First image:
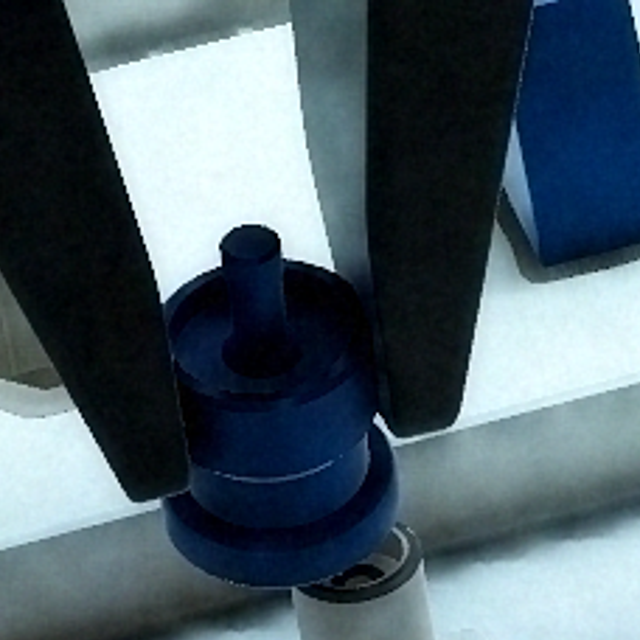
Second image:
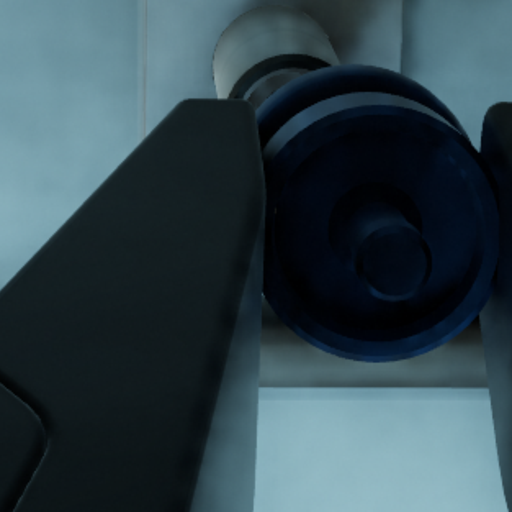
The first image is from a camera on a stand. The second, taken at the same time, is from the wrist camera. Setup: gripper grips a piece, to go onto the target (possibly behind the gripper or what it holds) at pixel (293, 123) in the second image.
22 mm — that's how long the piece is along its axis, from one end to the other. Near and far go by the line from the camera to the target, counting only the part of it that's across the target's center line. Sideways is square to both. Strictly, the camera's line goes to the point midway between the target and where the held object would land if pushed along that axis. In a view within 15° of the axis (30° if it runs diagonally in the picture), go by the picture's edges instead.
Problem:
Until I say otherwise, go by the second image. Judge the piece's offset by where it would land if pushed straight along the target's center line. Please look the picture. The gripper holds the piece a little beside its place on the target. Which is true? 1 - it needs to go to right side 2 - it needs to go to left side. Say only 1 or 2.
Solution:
2
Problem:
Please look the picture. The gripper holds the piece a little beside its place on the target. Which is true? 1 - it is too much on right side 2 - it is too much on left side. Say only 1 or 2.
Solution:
1
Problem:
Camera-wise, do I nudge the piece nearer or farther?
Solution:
nearer
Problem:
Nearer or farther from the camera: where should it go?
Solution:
nearer
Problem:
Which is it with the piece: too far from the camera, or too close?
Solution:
Too far from the camera, 4 mm.
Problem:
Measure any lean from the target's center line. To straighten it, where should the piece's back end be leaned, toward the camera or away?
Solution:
It should be leaned away from the camera.
